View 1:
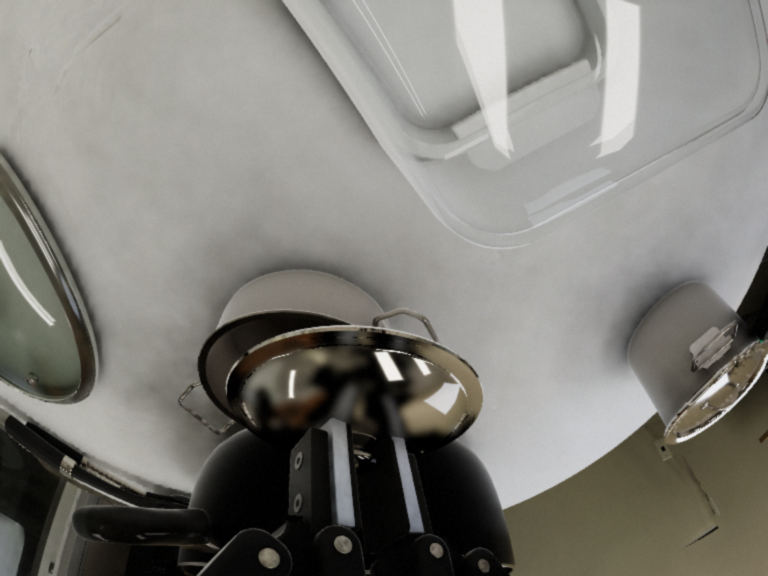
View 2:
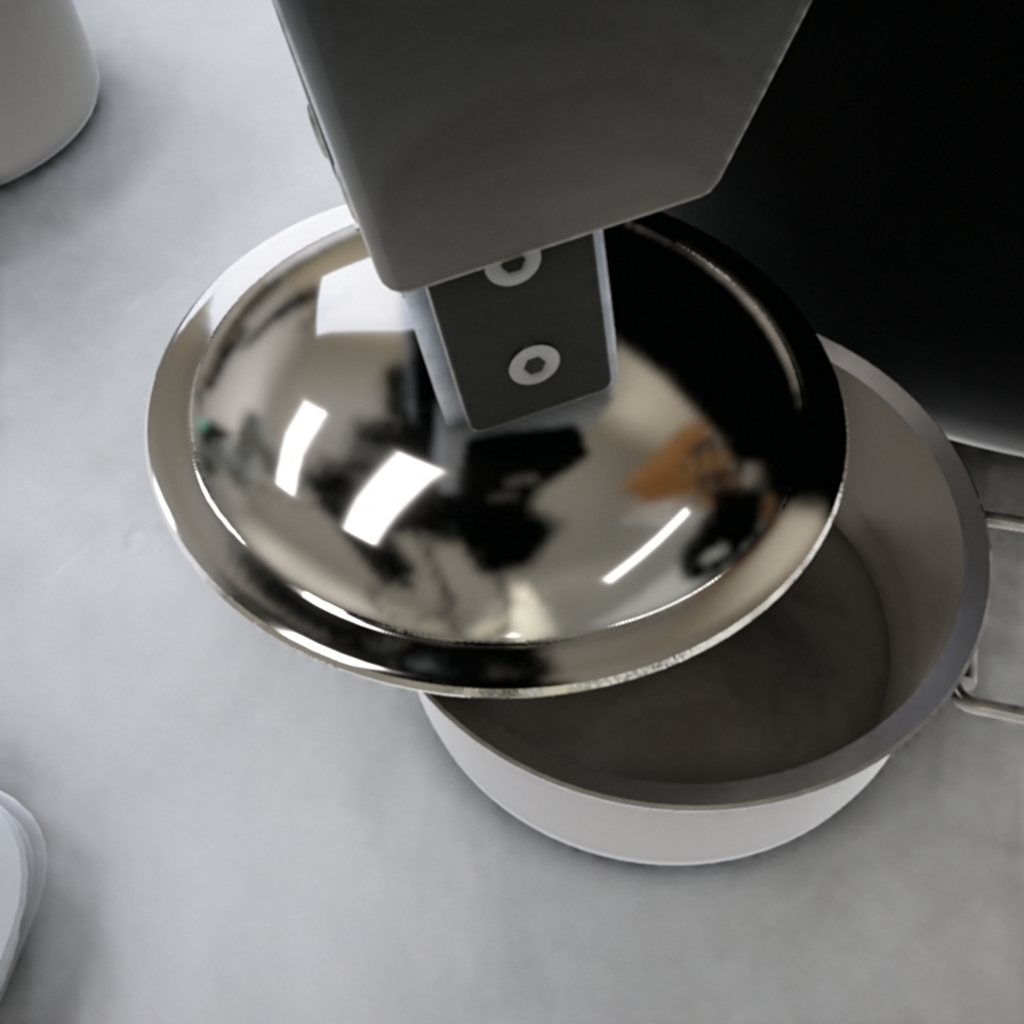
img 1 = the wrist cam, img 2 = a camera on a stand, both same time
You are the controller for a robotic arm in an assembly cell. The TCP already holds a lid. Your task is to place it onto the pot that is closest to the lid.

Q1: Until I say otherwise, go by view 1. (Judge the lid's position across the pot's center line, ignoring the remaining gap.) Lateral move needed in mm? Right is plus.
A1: -23 mm
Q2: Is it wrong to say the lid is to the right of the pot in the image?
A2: No
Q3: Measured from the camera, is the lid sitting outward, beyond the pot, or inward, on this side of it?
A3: Inward
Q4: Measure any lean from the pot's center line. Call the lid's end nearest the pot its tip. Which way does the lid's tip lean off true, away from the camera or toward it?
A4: Toward
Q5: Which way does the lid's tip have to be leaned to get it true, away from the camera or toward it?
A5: Away
